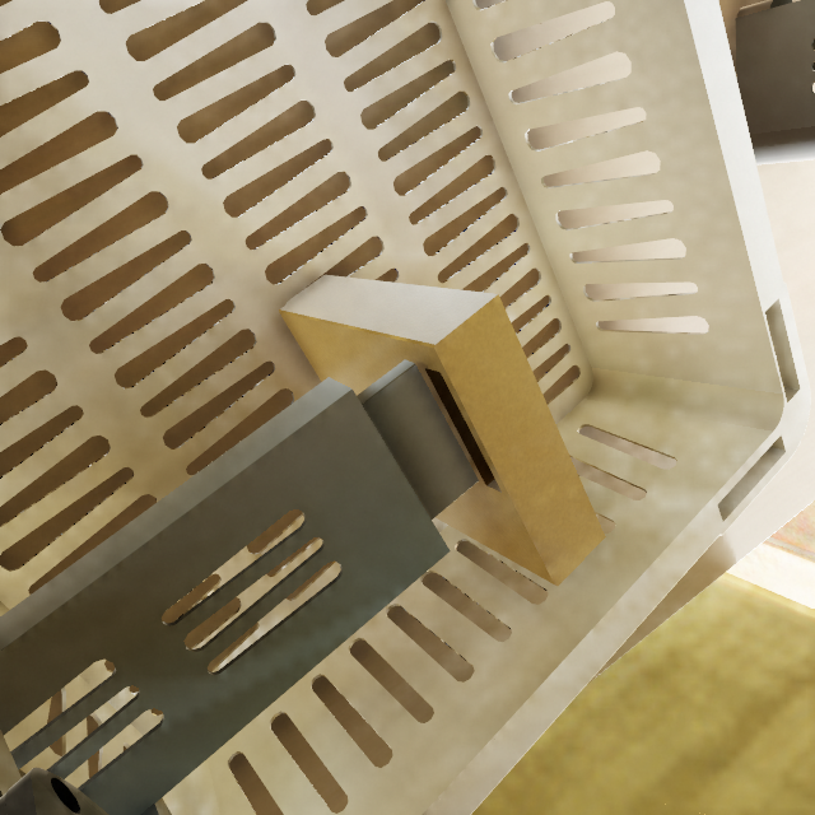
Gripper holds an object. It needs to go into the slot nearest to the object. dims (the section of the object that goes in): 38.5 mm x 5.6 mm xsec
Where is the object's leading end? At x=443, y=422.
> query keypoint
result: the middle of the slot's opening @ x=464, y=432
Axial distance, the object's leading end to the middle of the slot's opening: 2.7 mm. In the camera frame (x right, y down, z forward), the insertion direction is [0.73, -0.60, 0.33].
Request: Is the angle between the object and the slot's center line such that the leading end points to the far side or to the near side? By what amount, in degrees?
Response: Near side, 4°
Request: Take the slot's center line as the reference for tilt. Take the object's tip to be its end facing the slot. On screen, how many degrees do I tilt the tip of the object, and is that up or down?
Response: 2°, up
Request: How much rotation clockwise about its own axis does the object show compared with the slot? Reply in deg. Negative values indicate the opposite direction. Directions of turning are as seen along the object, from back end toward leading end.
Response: -1
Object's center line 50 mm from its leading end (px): x=282, y=549
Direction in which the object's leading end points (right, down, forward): [0.76, -0.59, 0.26]
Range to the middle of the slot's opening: 18.9 cm
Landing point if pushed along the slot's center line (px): x=450, y=415
